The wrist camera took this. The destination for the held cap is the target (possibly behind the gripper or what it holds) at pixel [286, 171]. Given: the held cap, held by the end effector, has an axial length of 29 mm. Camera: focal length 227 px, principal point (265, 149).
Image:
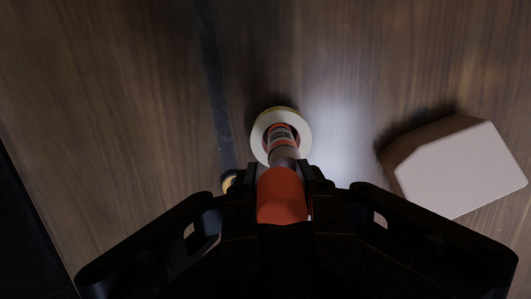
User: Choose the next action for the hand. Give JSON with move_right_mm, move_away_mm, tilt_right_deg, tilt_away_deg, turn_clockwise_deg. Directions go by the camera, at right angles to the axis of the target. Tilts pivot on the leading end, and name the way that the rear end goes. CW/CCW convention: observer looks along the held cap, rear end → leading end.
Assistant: {"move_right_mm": 5.7, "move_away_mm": 3.5, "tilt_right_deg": 0, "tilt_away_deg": -7, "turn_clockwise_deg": 0}
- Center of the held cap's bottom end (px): (279, 185)
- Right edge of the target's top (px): (302, 169)
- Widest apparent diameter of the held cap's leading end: 43 px
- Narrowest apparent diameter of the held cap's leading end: 36 px
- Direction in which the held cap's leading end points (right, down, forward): [0.00, -0.44, 0.90]
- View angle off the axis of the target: 26°
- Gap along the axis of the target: 25 mm
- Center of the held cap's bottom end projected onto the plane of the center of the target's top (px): (277, 168)
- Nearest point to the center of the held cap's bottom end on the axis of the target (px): (289, 189)
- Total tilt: 7°
